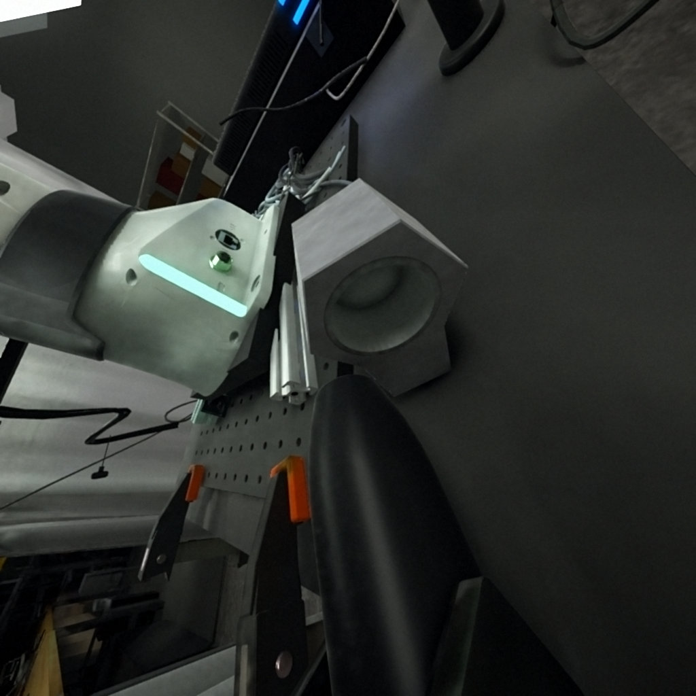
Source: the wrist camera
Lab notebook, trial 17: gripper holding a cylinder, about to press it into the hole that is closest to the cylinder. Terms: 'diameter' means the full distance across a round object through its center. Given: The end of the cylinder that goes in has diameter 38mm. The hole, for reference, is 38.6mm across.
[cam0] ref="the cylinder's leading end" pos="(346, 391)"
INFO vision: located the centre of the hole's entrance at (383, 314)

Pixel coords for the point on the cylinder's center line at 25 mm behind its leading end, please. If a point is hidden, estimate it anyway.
(363, 453)
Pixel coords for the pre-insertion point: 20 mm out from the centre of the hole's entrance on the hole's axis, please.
(404, 354)
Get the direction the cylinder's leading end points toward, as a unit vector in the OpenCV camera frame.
[-0.24, -0.71, 0.66]
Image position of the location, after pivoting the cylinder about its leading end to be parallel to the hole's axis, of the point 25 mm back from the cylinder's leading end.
(362, 453)
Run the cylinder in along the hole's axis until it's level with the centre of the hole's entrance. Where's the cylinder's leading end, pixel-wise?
(340, 370)
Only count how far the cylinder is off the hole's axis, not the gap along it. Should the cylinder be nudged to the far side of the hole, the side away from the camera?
No
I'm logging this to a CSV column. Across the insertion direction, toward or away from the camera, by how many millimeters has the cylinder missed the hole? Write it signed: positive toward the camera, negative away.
-22
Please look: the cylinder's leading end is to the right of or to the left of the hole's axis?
left
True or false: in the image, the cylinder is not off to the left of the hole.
False
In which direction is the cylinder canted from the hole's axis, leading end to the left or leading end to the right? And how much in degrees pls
1° left
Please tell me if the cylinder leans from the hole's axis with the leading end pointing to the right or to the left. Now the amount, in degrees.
1° left
